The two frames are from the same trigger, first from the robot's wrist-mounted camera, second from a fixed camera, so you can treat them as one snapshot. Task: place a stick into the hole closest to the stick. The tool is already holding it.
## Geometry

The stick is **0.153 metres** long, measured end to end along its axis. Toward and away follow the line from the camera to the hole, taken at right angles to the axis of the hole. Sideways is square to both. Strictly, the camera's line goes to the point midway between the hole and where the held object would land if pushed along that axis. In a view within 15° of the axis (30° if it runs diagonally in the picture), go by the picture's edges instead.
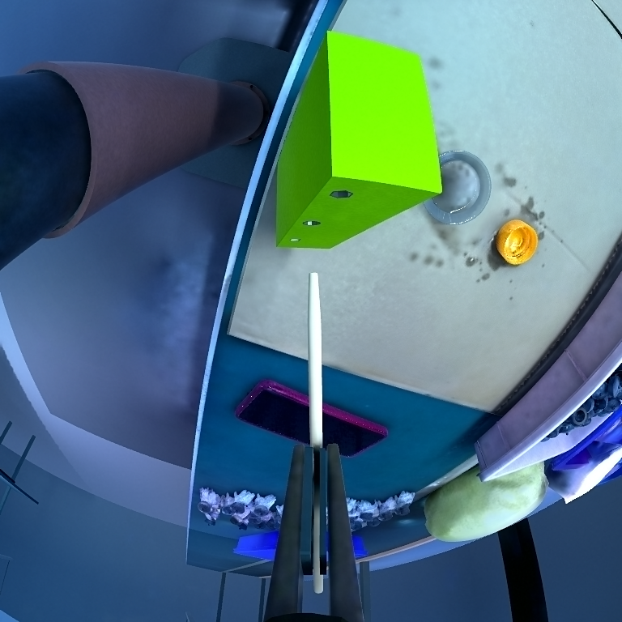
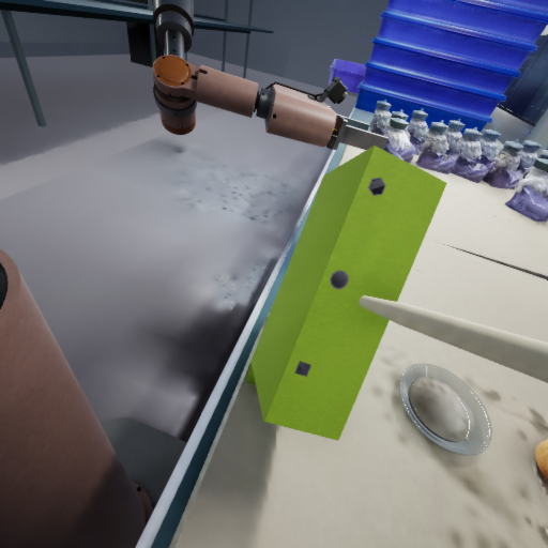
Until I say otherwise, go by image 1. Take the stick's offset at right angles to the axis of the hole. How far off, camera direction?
3.3 mm too far from the camera.
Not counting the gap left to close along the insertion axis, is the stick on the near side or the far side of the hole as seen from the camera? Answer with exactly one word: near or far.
far
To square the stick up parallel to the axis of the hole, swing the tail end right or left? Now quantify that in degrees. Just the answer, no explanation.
left, 1°
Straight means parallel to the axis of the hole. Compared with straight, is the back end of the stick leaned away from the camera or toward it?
Toward the camera
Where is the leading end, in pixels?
(313, 272)
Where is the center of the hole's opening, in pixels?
(311, 223)
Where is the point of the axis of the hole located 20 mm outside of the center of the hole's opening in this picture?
(311, 278)
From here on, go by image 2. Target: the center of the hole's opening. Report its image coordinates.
(339, 279)
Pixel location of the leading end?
(363, 301)
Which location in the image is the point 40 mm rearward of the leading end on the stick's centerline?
(503, 347)
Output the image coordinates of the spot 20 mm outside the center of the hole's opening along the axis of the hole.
(368, 291)
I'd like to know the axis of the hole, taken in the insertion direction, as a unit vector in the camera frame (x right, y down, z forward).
[-0.17, -0.13, 0.98]
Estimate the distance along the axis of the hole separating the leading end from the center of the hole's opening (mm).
17.6 mm
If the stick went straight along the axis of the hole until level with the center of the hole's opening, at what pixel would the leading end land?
(339, 289)
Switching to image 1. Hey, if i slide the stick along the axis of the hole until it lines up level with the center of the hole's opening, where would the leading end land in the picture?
(312, 225)
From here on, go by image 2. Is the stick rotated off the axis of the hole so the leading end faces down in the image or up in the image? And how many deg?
down, 4°
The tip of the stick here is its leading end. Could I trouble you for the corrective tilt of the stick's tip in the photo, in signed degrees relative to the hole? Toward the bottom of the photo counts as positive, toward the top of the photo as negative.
-4°
